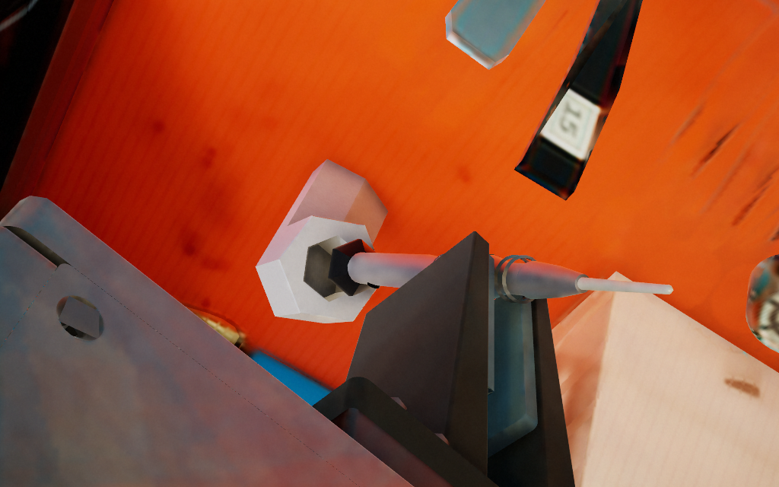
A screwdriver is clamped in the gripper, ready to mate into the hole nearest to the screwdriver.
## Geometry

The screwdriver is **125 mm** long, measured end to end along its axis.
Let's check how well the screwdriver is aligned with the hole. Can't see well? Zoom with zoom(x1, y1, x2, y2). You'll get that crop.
zoom(280, 170, 440, 330)
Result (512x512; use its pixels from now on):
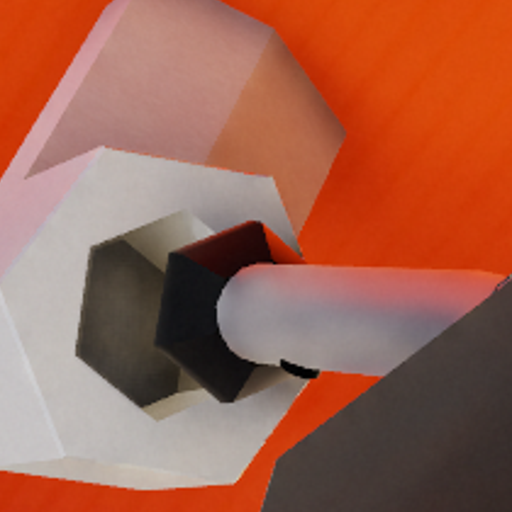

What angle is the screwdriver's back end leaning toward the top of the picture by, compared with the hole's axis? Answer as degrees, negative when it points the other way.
-6

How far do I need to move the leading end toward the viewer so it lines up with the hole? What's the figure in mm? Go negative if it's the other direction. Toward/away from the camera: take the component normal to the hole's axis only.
4.4
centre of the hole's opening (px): [171, 314]
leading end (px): [231, 311]
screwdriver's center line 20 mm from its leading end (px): [328, 318]
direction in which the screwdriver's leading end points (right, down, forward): [-0.41, 0.00, 0.91]
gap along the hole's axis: 2.5 mm
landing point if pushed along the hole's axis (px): [221, 313]
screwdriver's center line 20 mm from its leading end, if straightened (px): [319, 290]
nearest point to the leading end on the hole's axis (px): [181, 312]
